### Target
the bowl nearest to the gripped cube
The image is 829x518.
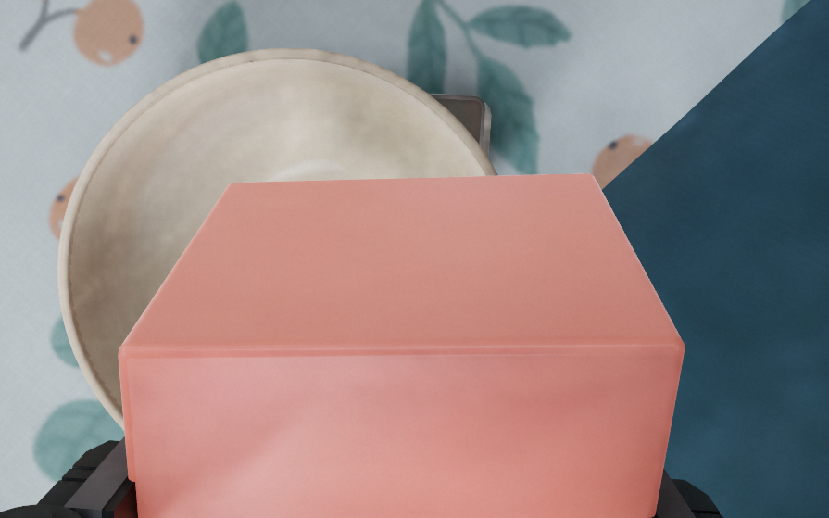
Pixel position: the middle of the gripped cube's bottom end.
(400, 343)

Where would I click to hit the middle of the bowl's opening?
(290, 287)

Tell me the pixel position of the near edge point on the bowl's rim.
(318, 60)

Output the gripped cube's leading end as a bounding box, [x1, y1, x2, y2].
[226, 156, 594, 507]

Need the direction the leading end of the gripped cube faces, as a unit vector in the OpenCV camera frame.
[0.07, -0.36, 0.93]

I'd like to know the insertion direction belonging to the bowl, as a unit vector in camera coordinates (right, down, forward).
[0.02, -0.20, 0.98]

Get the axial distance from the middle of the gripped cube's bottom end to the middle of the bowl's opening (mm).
38

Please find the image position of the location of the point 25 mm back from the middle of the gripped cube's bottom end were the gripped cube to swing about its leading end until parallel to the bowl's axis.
(403, 389)

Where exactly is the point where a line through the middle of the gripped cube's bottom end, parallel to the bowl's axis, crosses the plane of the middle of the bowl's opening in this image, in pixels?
(396, 293)

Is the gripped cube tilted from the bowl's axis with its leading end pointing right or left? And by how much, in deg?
2° right

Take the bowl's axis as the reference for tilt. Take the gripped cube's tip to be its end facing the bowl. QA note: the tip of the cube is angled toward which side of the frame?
Right

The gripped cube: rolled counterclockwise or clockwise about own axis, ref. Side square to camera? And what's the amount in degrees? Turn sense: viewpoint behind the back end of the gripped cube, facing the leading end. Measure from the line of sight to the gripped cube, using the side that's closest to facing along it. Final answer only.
1° counterclockwise

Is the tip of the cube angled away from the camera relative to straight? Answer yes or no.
no

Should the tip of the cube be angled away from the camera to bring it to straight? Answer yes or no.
yes
